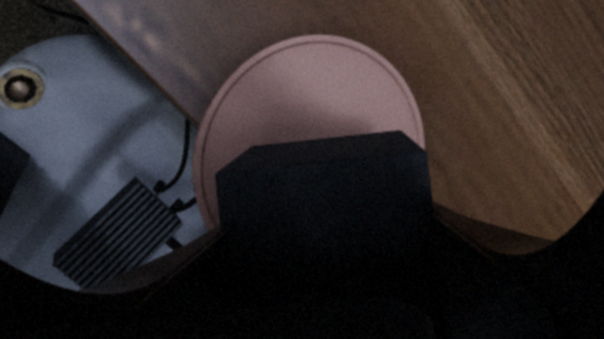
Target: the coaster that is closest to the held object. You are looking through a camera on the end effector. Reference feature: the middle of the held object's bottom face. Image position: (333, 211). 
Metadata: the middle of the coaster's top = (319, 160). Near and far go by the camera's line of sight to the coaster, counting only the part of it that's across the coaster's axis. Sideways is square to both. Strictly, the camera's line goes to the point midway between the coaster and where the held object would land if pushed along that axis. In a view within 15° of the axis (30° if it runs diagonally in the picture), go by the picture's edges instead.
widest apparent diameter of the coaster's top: 240 px
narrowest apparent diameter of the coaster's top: 211 px
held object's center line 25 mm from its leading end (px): (332, 232)
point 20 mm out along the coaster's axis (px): (343, 171)
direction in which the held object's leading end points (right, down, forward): [0.04, 0.00, 1.00]
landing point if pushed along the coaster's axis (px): (315, 199)
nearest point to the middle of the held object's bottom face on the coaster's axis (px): (338, 168)

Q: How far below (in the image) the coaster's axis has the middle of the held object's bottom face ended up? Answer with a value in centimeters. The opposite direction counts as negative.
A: 1.37

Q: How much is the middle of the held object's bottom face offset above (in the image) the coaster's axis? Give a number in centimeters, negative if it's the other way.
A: -1.37

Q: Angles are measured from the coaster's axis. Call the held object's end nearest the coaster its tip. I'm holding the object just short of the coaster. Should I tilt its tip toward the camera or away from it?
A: Toward the camera.

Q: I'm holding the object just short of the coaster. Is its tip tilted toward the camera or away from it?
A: Away from the camera.
